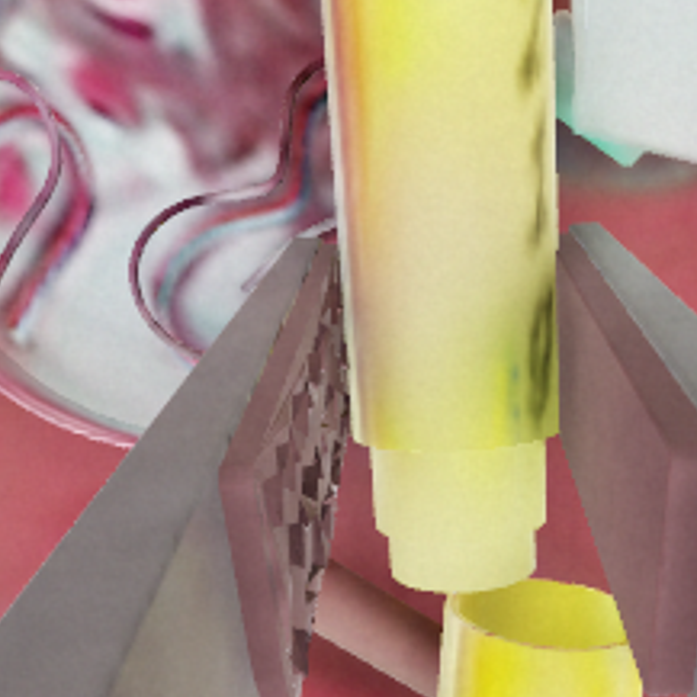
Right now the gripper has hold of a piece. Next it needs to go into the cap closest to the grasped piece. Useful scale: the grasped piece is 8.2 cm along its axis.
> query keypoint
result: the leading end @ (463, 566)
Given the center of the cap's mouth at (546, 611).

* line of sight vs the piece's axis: 71°
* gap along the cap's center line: 4.5 mm
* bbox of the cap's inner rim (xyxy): [458, 581, 635, 649]
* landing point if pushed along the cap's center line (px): (460, 602)
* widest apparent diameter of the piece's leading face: 144 px
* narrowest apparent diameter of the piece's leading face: 48 px
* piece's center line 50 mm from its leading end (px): (442, 125)
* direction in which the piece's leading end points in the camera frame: [0.05, 0.98, 0.19]
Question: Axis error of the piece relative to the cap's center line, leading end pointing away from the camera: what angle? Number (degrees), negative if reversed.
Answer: 2
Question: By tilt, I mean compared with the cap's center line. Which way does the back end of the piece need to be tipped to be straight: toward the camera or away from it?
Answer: The back end needs to be tipped away from the camera.
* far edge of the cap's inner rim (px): (544, 582)
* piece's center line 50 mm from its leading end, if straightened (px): (499, 127)
